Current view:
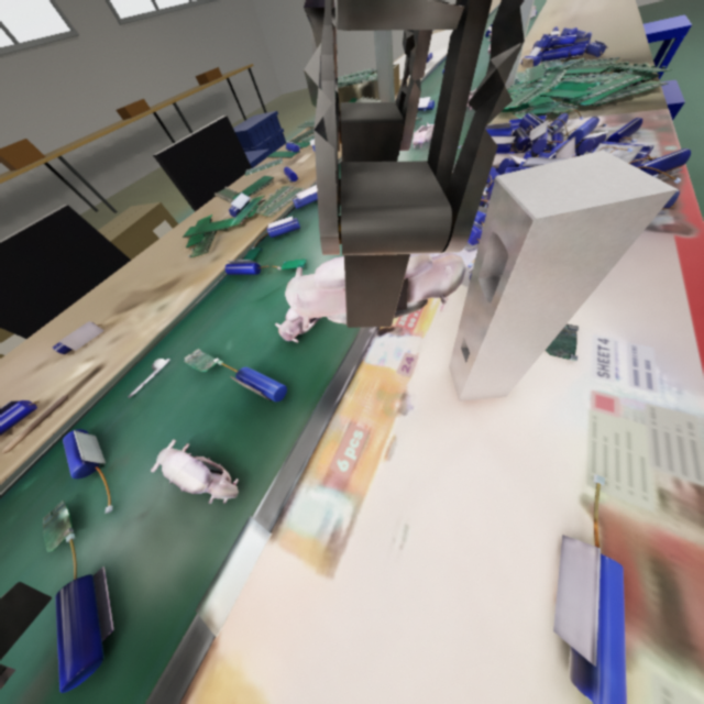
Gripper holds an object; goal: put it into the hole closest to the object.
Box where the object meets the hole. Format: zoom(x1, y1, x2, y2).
zoom(220, 70, 580, 430)
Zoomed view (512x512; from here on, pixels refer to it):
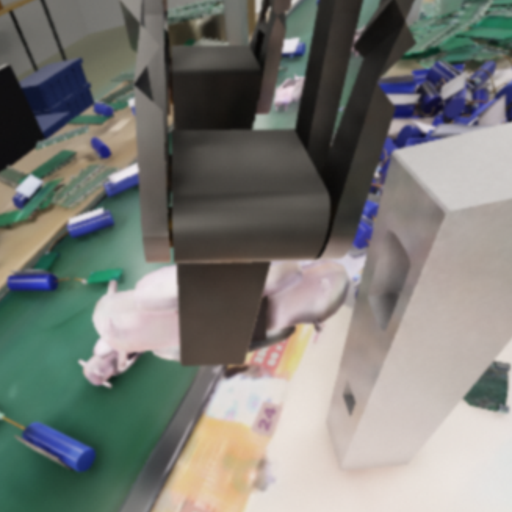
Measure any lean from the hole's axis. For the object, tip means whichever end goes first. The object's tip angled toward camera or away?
away
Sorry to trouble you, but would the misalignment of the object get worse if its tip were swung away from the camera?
Yes
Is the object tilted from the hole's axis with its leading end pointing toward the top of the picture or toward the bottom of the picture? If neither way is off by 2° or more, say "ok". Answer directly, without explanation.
ok
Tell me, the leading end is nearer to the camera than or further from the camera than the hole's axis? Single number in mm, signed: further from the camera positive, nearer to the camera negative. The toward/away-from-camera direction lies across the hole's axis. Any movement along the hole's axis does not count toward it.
1.5
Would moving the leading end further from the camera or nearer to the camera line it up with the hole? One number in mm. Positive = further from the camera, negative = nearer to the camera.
-1.5
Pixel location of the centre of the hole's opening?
[386, 283]
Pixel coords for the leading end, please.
[346, 289]
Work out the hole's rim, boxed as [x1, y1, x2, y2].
[366, 223, 413, 336]
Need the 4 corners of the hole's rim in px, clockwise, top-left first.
[388, 223], [413, 260], [384, 336], [366, 299]
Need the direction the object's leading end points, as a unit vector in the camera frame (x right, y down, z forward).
[0.98, -0.12, -0.13]
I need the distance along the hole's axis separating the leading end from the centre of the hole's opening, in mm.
12.9 mm
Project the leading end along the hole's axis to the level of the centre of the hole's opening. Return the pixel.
[384, 282]
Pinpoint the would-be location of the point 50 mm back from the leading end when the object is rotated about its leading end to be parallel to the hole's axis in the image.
[212, 313]
